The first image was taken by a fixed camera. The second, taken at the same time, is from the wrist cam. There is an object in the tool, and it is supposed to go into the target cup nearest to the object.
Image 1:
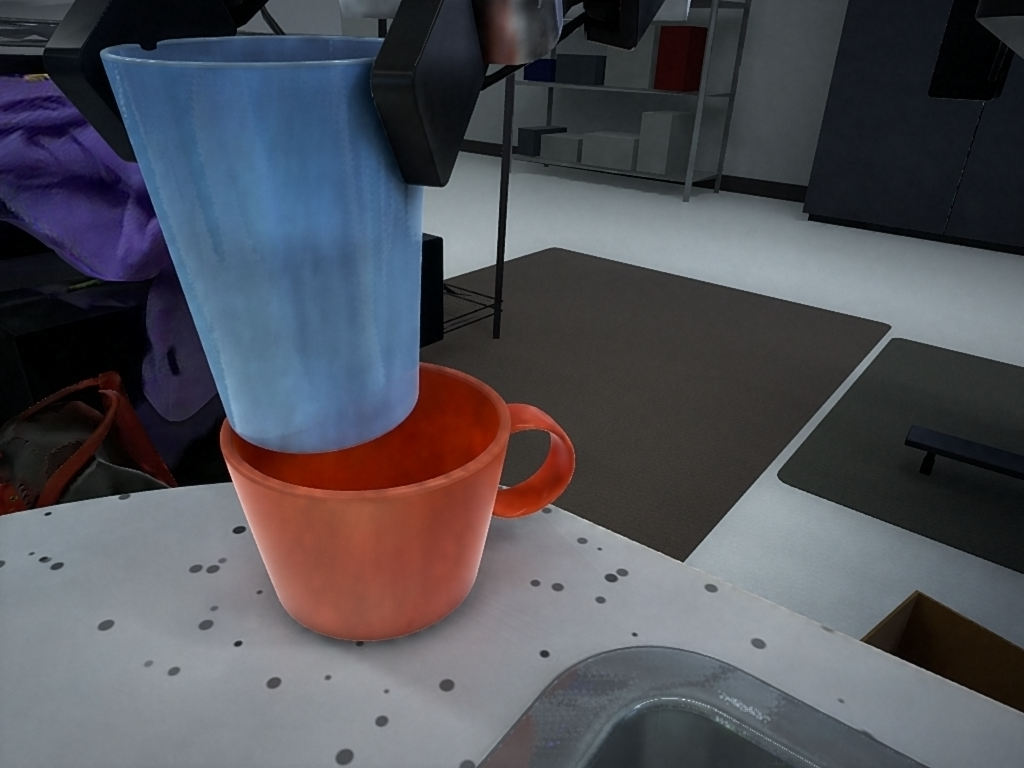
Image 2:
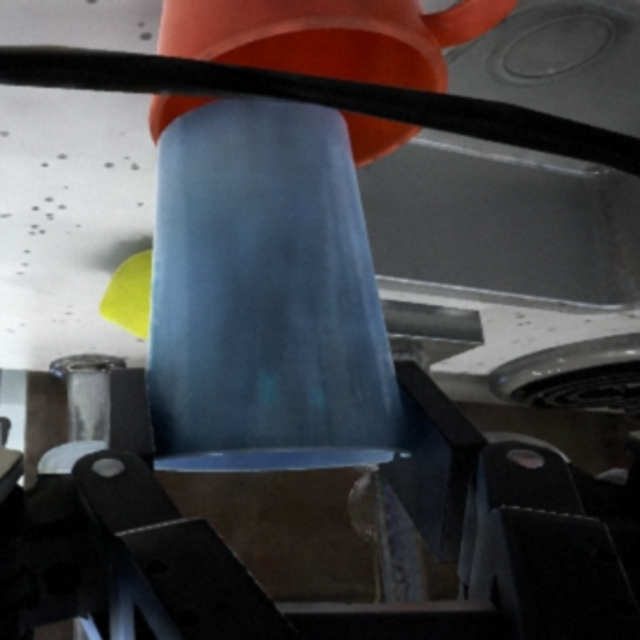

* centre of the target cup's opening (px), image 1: [370, 415]
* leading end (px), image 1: [326, 401]
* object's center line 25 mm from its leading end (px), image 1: [309, 288]
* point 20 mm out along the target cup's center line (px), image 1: [365, 324]
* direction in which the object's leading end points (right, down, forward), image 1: [-0.01, 0.86, 0.51]
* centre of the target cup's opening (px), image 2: [293, 117]
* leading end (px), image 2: [250, 137]
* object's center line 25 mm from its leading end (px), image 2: [258, 253]
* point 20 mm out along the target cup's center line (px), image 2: [303, 206]
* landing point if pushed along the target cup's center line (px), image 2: [248, 124]
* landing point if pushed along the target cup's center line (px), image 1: [327, 413]

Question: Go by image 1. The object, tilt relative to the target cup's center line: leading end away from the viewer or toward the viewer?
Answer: away

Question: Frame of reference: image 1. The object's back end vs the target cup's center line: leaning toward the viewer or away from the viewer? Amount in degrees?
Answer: 4° toward

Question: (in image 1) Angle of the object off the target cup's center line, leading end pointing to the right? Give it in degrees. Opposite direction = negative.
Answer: 3

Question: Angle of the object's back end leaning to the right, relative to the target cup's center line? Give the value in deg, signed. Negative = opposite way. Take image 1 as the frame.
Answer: -3

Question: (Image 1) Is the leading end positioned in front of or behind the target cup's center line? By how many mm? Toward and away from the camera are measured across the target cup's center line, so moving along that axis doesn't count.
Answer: 2.2 mm behind

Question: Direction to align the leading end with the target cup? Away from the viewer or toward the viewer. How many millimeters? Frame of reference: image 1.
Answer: 2.2 mm toward

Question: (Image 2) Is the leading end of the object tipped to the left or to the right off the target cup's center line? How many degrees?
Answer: 1° right

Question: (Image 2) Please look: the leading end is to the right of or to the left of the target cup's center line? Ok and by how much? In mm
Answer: 9.0 mm left
